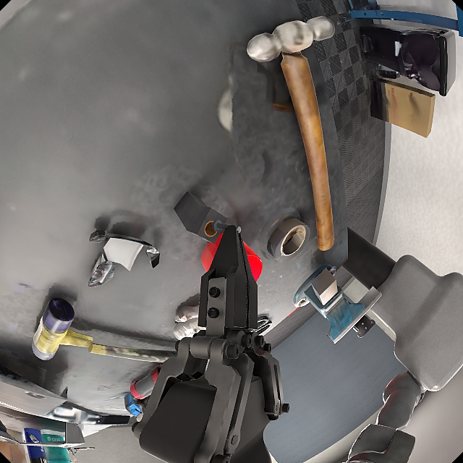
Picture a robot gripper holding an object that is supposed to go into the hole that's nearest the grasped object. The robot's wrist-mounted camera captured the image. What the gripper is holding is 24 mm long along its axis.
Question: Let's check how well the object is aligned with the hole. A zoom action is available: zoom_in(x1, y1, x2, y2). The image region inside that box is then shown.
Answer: zoom_in(160, 170, 260, 270)
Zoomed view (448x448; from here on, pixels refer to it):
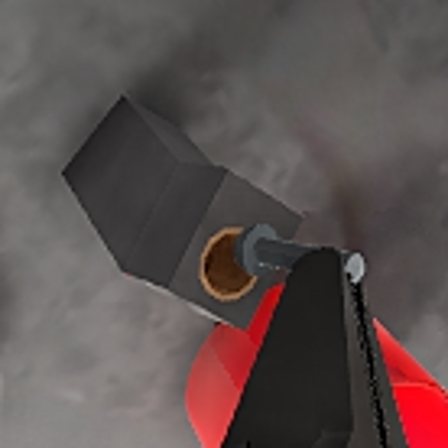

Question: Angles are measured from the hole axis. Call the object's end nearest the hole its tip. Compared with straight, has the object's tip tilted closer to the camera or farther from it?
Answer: Closer to the camera.

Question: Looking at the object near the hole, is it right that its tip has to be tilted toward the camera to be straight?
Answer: No

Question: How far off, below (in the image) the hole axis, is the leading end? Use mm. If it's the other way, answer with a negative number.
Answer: -3.1

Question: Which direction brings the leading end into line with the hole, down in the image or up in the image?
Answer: Down

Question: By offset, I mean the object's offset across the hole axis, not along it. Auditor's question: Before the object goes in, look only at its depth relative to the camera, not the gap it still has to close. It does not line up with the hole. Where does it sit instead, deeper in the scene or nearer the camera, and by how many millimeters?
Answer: Nearer the camera, 3.6 mm
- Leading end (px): (243, 247)
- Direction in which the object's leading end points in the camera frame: [-0.71, -0.15, 0.69]
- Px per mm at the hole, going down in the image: 6.4
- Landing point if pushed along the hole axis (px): (217, 239)
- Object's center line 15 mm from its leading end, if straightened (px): (297, 261)
